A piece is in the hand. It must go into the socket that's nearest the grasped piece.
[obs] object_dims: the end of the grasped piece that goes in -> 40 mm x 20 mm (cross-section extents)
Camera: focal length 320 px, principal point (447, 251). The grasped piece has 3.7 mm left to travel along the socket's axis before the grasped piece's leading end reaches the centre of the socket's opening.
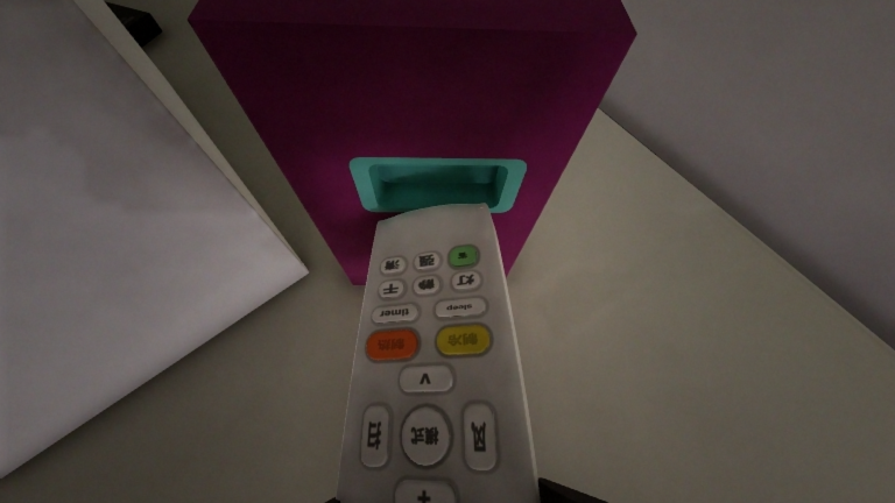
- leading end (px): (437, 218)
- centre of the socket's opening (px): (438, 188)
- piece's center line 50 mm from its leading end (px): (438, 369)
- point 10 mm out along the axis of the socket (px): (438, 214)
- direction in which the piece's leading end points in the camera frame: [-0.02, -0.90, 0.43]
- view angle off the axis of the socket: 52°
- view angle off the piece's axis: 59°
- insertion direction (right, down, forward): [-0.02, -0.89, 0.45]
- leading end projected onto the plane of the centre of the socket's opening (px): (437, 210)

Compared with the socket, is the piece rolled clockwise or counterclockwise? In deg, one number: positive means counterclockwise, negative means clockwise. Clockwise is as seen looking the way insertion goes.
18

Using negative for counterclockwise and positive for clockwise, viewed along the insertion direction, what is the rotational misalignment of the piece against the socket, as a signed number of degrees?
-18°

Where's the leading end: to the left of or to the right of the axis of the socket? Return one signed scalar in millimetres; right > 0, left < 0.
-0.4

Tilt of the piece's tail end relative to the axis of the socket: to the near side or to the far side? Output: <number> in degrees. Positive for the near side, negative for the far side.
-2

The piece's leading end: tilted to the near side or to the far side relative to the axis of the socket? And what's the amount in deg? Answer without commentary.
near side, 2°

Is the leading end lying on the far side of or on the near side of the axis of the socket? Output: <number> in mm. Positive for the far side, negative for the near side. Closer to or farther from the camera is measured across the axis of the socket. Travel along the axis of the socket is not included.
12.2

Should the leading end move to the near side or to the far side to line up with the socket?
near side

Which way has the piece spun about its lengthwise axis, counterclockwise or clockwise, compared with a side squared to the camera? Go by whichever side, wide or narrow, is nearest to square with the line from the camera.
counterclockwise
